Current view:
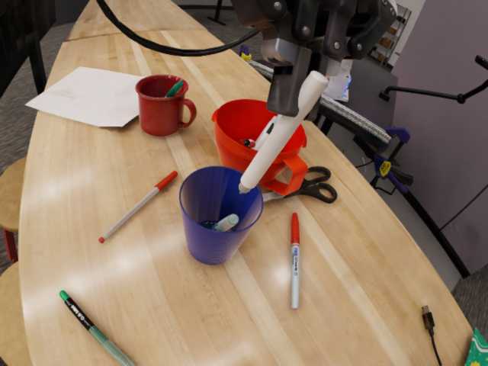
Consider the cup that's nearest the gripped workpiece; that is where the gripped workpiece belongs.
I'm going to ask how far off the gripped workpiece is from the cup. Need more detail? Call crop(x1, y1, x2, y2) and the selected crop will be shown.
crop(120, 120, 340, 340)
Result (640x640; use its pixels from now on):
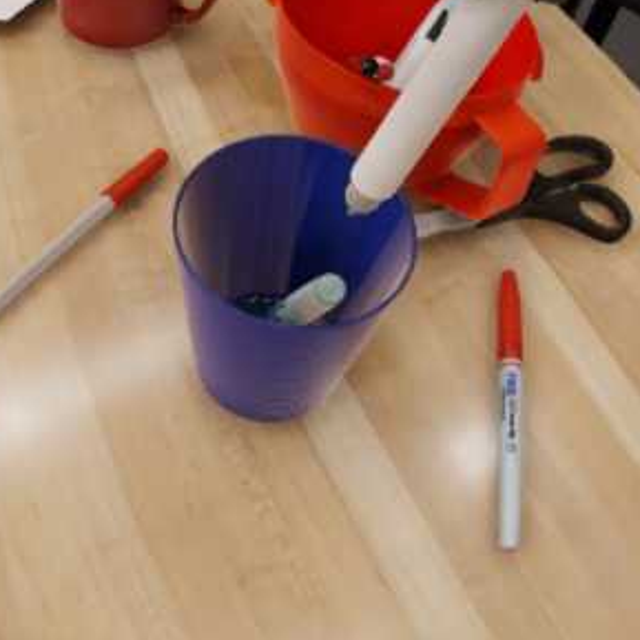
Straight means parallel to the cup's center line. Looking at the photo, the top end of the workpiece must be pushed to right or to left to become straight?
left
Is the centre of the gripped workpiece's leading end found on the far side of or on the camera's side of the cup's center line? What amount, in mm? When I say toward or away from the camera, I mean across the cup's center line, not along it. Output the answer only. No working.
Camera's side, 29.9 mm
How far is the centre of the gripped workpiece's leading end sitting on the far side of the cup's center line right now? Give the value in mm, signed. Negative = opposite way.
-29.9
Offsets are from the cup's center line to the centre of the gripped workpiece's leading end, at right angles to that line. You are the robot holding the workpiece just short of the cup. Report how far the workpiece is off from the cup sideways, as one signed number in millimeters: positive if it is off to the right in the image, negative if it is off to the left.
+13.9 mm
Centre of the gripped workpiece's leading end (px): [349, 214]
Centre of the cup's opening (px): [297, 222]
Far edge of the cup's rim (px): [321, 142]
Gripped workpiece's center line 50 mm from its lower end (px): [440, 82]
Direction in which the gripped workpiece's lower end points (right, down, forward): [-0.39, 0.58, 0.72]
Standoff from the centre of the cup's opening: 44.7 mm
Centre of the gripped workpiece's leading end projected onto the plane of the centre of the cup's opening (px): [320, 307]
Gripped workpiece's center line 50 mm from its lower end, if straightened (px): [397, 63]
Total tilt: 11 degrees
